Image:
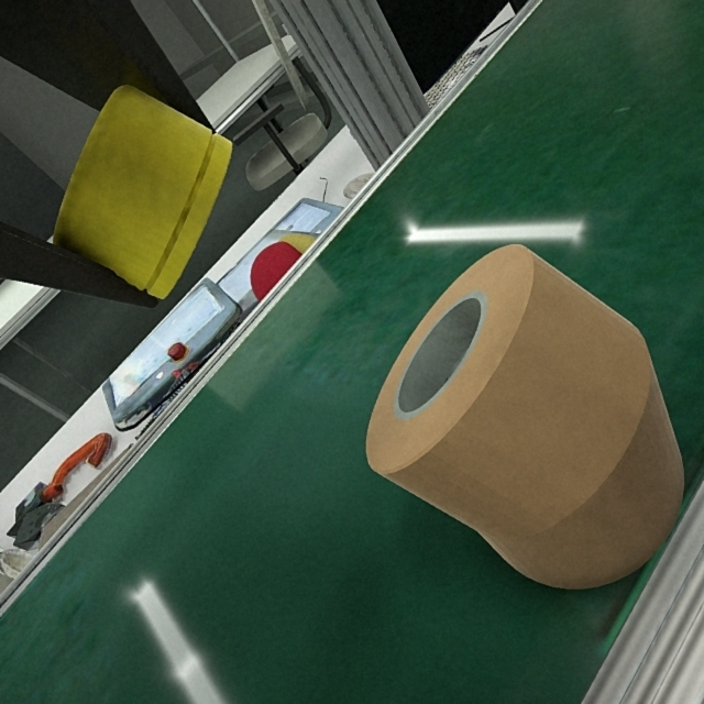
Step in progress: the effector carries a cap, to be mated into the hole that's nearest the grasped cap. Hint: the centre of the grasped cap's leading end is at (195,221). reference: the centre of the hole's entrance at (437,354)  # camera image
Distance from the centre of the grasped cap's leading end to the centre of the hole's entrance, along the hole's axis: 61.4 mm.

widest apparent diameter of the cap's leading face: 172 px
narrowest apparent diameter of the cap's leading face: 18 px
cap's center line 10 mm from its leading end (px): (142,195)
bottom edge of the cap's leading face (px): (161,297)
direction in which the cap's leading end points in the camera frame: [0.82, 0.35, 0.45]
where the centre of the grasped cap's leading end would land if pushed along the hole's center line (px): (457,388)
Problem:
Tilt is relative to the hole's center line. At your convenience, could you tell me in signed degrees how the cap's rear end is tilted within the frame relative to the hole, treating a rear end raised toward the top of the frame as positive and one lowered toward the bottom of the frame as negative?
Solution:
-7°
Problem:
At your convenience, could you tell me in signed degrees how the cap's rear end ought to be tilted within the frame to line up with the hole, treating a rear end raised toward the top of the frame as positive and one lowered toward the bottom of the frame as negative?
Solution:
+7°
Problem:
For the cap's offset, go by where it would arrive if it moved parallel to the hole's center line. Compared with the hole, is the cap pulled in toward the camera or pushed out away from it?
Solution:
Pulled in
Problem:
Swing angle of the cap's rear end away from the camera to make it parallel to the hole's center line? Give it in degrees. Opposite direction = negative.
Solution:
18
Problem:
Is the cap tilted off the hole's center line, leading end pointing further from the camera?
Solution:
yes
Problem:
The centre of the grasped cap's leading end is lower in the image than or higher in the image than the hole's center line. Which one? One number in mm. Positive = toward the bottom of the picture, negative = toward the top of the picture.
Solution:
4.1
